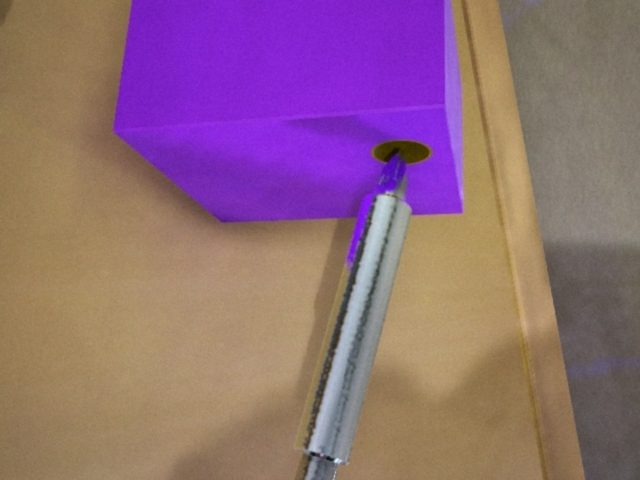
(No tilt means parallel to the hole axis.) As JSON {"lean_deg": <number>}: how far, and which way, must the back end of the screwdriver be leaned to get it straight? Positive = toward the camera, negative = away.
{"lean_deg": -4}
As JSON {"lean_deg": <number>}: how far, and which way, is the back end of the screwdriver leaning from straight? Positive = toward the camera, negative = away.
{"lean_deg": 4}
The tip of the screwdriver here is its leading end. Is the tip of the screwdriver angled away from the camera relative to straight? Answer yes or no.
yes
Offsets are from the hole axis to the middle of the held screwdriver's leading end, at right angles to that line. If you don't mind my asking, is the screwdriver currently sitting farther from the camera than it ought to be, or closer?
closer
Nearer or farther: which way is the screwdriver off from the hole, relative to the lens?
Nearer
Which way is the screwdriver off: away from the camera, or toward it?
toward
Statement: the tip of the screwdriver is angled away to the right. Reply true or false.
true
